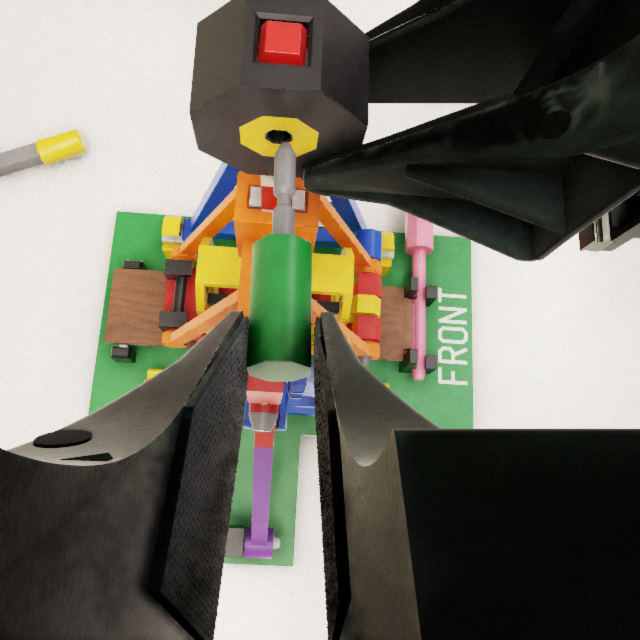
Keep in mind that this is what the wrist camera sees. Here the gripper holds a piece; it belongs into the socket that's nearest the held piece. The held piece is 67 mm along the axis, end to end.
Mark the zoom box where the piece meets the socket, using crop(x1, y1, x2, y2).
crop(220, 90, 360, 230)
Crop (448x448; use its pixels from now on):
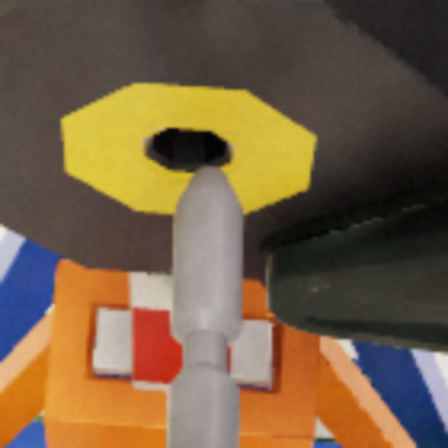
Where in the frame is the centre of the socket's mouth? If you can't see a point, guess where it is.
[188, 153]
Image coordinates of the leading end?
[210, 175]
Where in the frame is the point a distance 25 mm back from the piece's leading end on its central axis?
[203, 419]
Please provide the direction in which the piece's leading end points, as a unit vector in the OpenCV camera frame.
[0.00, -0.92, 0.40]
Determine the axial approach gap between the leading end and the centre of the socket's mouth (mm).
3.2 mm
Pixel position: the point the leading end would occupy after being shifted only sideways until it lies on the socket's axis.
[187, 186]
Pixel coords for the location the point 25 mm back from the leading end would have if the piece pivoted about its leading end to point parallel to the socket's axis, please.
[198, 443]
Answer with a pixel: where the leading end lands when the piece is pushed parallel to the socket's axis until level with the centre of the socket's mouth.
[211, 142]
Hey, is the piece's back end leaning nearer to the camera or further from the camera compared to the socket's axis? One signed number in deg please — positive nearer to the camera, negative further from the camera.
10.2
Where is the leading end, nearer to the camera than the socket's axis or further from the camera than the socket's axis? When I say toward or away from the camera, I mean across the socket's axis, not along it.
nearer
